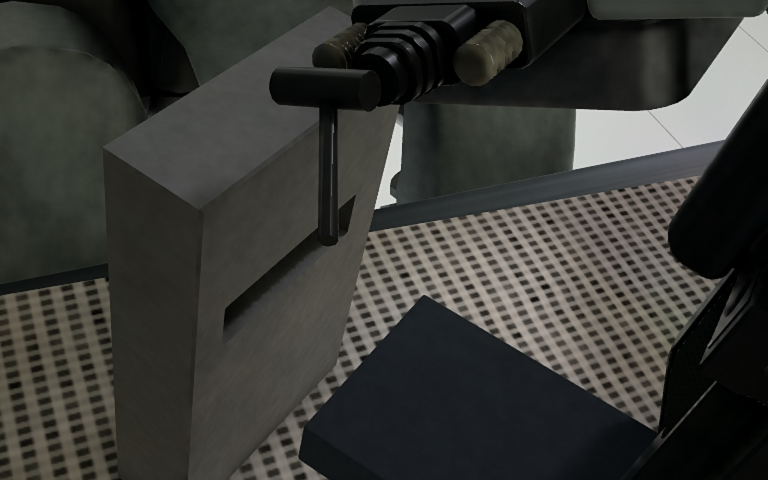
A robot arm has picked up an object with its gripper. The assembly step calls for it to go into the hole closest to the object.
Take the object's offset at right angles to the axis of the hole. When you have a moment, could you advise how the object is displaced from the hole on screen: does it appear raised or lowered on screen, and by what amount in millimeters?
Lowered, 10.5 mm
